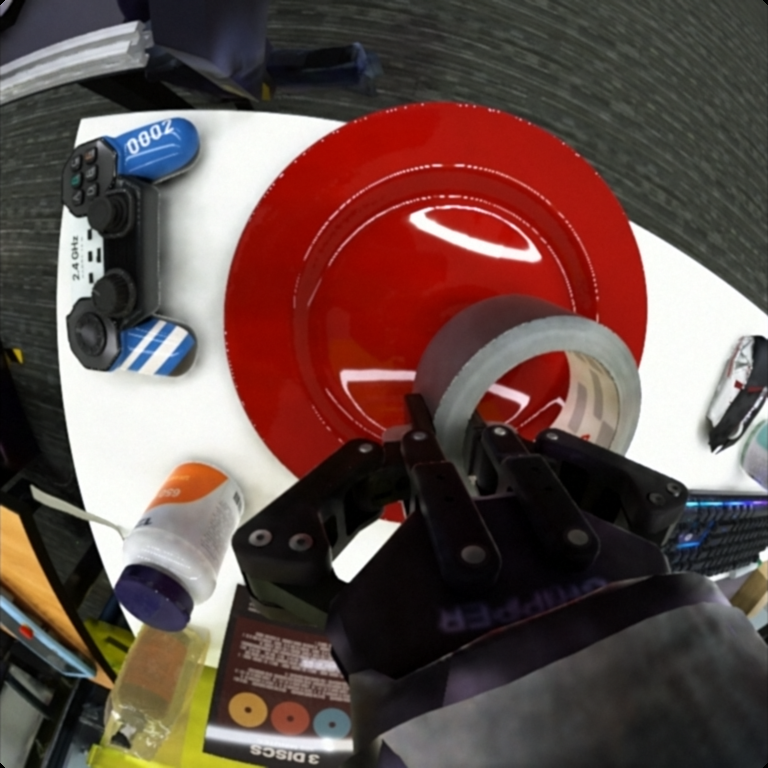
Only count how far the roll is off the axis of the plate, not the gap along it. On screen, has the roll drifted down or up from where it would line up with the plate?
Down
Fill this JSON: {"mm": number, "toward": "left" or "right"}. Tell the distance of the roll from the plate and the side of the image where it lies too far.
{"mm": 23, "toward": "right"}
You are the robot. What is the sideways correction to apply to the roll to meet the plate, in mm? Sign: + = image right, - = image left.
-23 mm
